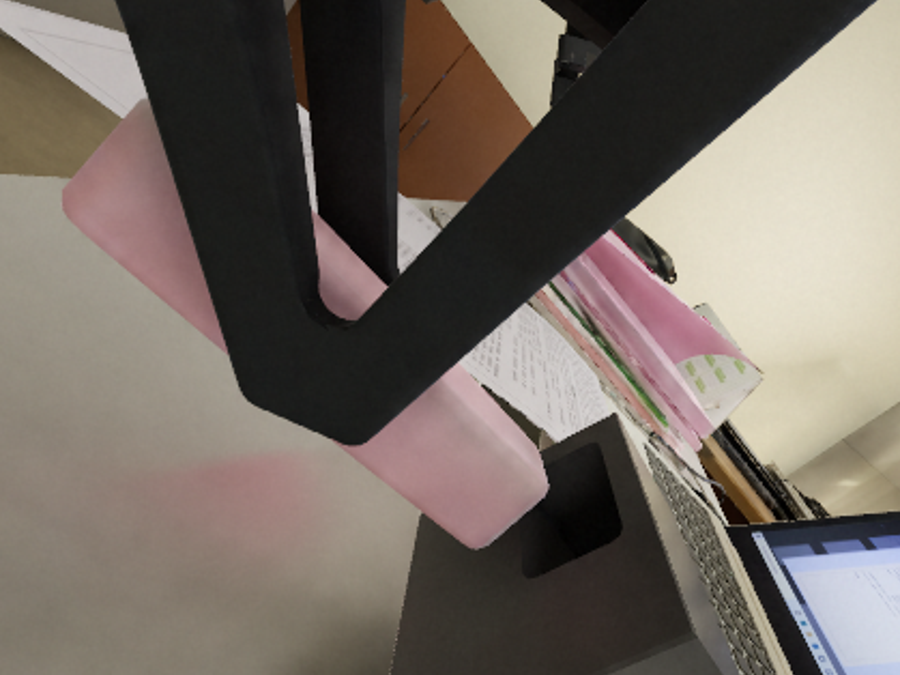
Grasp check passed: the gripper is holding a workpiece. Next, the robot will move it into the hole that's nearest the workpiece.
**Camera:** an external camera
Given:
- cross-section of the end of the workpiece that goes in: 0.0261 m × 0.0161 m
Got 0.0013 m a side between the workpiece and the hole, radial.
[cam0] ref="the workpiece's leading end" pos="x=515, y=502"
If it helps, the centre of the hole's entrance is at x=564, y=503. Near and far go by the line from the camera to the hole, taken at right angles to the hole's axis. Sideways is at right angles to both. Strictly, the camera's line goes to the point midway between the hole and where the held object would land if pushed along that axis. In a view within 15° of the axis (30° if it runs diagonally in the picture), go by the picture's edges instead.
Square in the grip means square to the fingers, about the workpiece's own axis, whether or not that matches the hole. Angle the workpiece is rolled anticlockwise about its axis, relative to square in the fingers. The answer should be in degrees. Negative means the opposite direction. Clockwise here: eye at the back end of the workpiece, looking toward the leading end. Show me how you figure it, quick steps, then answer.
Across its leading end, its midline runs from x=482, y=531 to x=549, y=473
Square in the fingers, that would run from x=482, y=527 to x=549, y=476
So it's rolled about 9° anticlockwise
=> +9
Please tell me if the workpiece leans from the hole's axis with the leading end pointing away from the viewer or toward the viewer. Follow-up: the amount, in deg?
13° toward
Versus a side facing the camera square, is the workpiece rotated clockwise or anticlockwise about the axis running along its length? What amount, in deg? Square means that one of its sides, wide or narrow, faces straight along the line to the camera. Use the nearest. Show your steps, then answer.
Across its leading end, its midline runs from x=482, y=531 to x=549, y=473
Square to the camera, that would run from x=483, y=535 to x=546, y=470
So it's rolled about 15° clockwise
=> 15° clockwise
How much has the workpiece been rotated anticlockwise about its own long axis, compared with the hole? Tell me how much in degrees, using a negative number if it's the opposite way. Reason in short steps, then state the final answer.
Across its leading end, its midline runs from x=482, y=531 to x=549, y=473
Matched to the hole, that would run from x=482, y=526 to x=549, y=476
So it's rolled about 11° anticlockwise
=> +11
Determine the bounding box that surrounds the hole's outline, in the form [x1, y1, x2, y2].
[518, 438, 625, 583]
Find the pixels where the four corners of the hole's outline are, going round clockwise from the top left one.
x=518, y=479, x=598, y=438, x=625, y=535, x=522, y=583
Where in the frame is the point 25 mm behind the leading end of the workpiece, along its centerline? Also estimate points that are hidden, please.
x=399, y=392
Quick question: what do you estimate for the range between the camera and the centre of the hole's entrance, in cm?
9.1 cm
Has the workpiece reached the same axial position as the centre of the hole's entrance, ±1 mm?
no
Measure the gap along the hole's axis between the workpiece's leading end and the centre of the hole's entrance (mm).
7.0
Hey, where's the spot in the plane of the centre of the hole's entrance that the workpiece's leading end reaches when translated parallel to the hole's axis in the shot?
x=536, y=527
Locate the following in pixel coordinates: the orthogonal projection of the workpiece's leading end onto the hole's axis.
x=544, y=477
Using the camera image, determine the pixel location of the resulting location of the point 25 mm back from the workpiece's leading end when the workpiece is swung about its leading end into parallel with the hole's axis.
x=417, y=386
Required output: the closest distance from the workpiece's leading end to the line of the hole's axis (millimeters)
6.6
